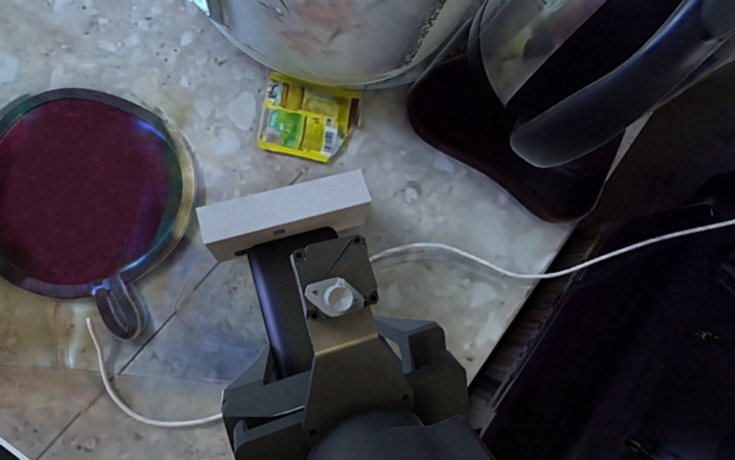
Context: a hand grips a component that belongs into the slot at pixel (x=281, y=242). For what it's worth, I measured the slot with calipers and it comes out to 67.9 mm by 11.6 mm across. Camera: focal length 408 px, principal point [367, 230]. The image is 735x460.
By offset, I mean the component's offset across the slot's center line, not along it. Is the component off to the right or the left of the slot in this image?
The right
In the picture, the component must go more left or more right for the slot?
More left
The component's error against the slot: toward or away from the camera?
Toward
